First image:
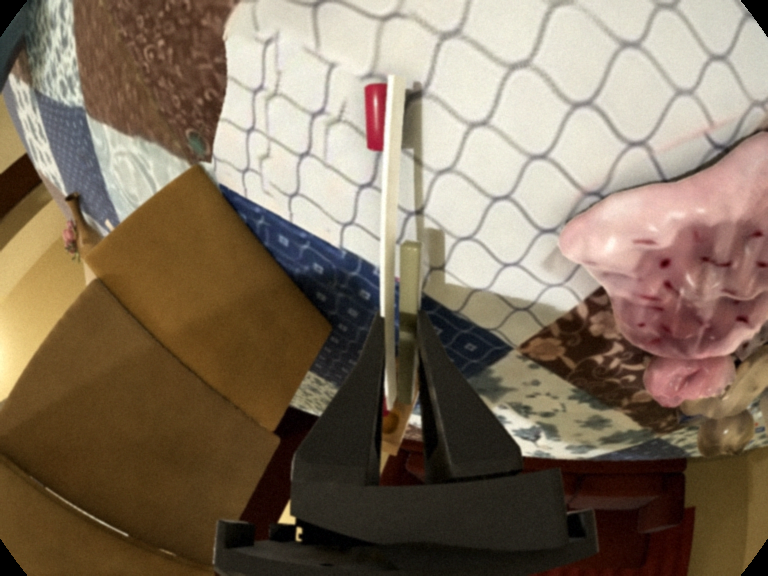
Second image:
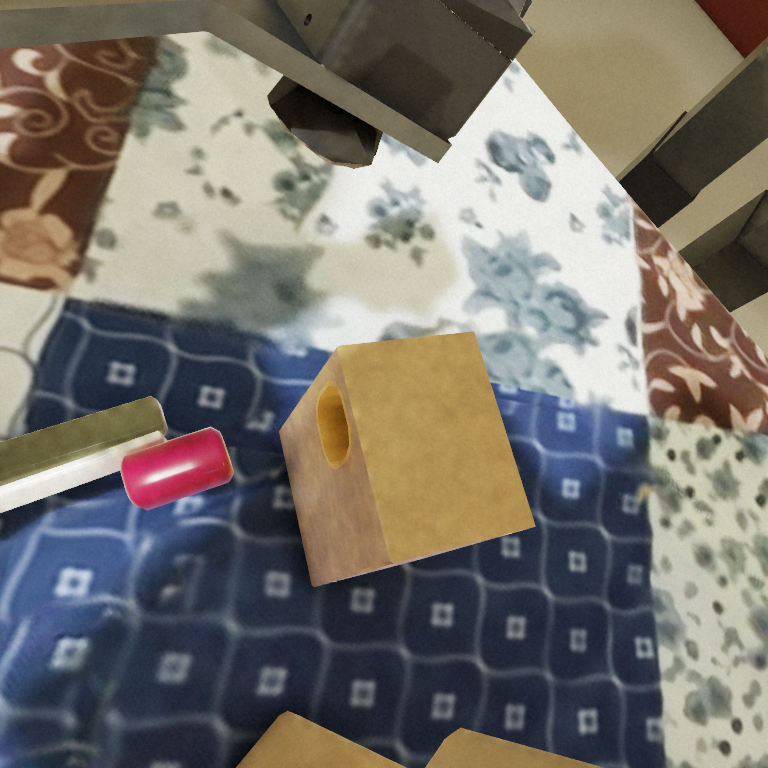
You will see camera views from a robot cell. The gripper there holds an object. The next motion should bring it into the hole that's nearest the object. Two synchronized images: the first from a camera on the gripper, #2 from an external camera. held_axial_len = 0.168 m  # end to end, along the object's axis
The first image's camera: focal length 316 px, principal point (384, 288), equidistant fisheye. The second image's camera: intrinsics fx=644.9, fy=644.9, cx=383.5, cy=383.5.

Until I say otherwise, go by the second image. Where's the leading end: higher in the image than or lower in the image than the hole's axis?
Lower

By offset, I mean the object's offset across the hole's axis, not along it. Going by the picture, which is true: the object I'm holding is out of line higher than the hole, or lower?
lower

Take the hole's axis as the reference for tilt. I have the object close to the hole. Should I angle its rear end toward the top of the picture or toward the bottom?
Top

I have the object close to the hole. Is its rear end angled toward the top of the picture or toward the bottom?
Bottom

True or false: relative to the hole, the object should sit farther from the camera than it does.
True

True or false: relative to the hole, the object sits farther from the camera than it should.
False

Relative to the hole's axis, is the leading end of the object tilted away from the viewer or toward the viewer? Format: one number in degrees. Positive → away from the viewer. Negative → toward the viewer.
-11

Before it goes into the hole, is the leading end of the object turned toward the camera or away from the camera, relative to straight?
toward
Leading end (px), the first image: (382, 408)
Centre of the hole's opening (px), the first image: (386, 419)
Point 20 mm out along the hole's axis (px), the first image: (387, 410)
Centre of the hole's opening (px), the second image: (332, 425)
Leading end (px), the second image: (227, 452)
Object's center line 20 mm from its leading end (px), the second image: (130, 483)
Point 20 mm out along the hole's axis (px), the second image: (244, 439)
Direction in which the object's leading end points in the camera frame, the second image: [0.93, -0.29, 0.22]
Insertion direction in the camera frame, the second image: [0.91, -0.12, 0.40]
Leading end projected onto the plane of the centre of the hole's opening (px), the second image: (336, 434)
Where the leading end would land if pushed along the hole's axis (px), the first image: (382, 420)

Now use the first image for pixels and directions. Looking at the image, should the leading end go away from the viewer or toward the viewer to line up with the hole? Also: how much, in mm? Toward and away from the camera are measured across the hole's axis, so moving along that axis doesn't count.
0.4 mm away
